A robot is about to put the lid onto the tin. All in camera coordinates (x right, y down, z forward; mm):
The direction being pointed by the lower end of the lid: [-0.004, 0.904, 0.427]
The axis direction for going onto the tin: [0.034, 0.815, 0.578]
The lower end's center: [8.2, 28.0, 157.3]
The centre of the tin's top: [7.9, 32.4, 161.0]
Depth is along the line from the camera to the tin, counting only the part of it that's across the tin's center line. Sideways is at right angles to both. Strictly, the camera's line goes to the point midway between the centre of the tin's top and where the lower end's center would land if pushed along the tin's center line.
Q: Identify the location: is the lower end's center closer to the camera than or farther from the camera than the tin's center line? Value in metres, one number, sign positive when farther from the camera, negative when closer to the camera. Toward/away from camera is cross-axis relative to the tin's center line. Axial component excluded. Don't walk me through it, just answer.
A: 0.000

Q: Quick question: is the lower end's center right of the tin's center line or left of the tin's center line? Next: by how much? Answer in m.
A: 0.001 m right

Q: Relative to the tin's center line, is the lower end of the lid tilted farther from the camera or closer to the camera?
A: Closer

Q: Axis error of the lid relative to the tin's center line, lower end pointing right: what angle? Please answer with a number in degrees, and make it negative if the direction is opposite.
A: -2
